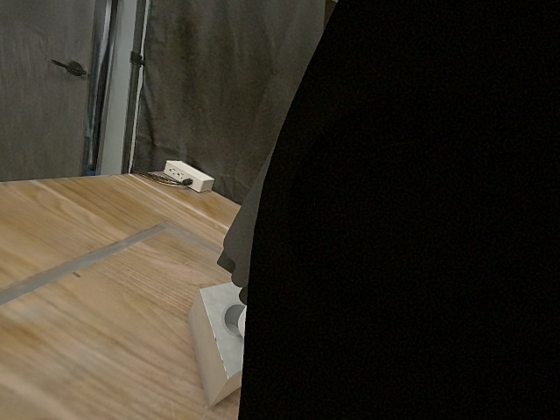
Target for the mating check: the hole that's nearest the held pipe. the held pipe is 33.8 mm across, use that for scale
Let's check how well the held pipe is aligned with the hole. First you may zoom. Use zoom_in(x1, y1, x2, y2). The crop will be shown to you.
zoom_in(200, 280, 310, 390)
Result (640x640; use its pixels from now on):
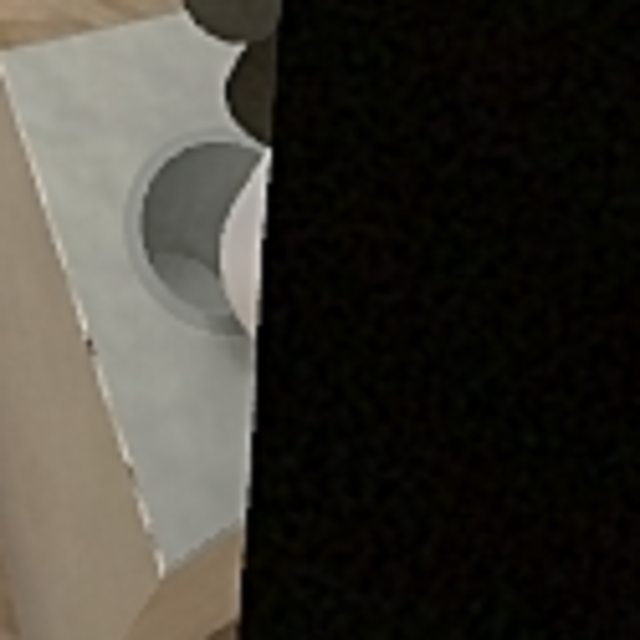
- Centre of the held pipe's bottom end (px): (306, 259)
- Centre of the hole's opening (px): (227, 222)
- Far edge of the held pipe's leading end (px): (347, 185)
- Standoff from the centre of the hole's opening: 16.1 mm
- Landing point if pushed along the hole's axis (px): (274, 311)

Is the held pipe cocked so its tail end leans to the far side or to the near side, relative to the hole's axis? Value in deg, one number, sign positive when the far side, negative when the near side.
-5.9

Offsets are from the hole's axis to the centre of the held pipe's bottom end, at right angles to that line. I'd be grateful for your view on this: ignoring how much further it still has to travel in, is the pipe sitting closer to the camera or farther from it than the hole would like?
closer

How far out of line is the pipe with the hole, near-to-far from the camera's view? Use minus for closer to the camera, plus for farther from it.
-8.9 mm
